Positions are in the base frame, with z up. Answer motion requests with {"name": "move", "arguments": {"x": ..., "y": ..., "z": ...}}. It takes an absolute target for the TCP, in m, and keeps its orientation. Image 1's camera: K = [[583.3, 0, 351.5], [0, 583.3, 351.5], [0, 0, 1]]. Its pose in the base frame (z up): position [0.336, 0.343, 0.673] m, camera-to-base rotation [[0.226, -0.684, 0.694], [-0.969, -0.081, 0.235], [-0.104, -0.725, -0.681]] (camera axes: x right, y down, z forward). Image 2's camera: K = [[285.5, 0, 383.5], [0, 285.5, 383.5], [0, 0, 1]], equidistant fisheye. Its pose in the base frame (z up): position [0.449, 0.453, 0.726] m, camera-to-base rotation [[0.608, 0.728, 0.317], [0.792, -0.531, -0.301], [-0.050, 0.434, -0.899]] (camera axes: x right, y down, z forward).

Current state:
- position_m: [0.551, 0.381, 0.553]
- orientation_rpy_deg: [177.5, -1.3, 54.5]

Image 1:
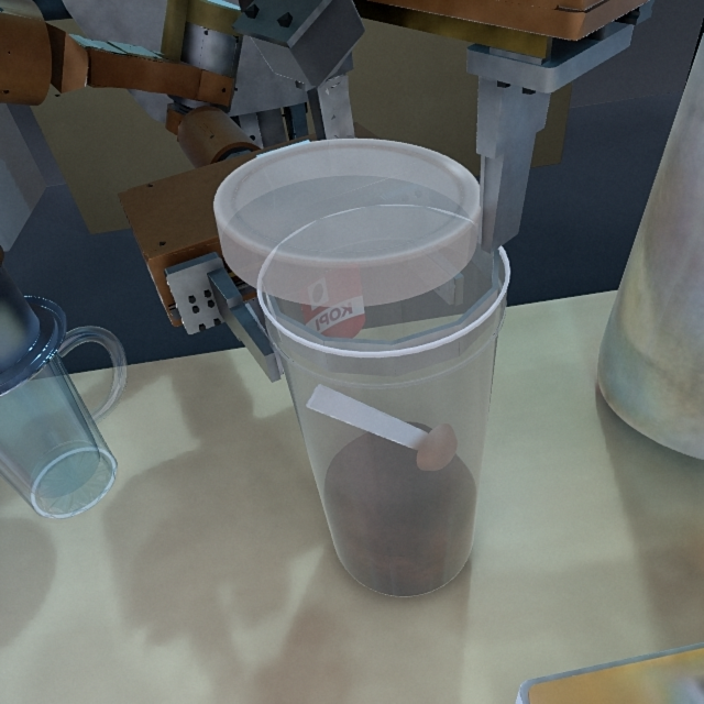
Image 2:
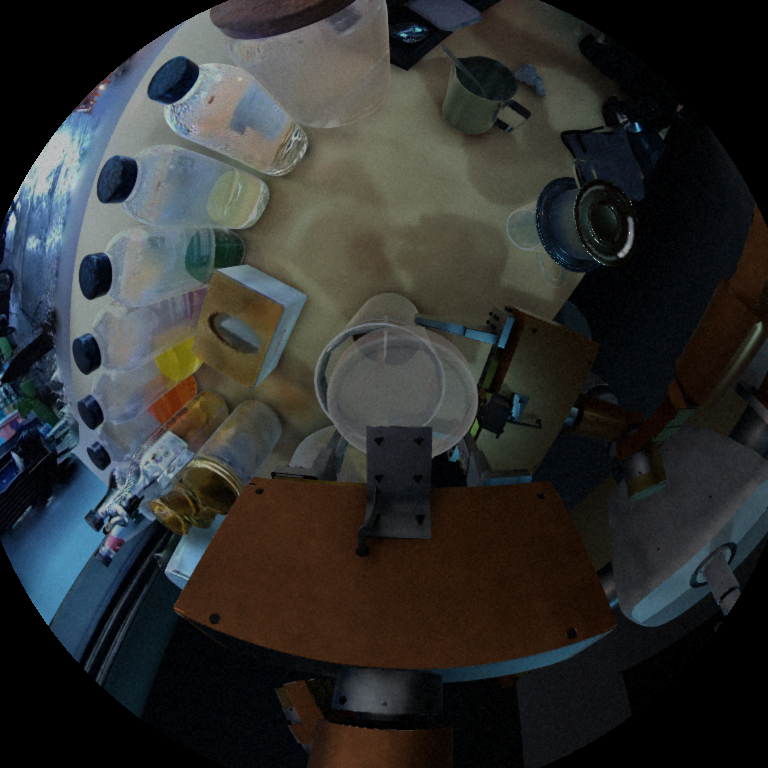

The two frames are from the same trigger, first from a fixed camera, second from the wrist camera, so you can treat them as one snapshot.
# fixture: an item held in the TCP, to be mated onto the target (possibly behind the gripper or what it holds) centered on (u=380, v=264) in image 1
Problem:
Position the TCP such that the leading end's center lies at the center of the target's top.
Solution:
{"name": "move", "arguments": {"x": 0.541, "y": 0.368, "z": 0.545}}
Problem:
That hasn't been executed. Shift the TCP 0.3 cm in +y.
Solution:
{"name": "move", "arguments": {"x": 0.551, "y": 0.384, "z": 0.553}}
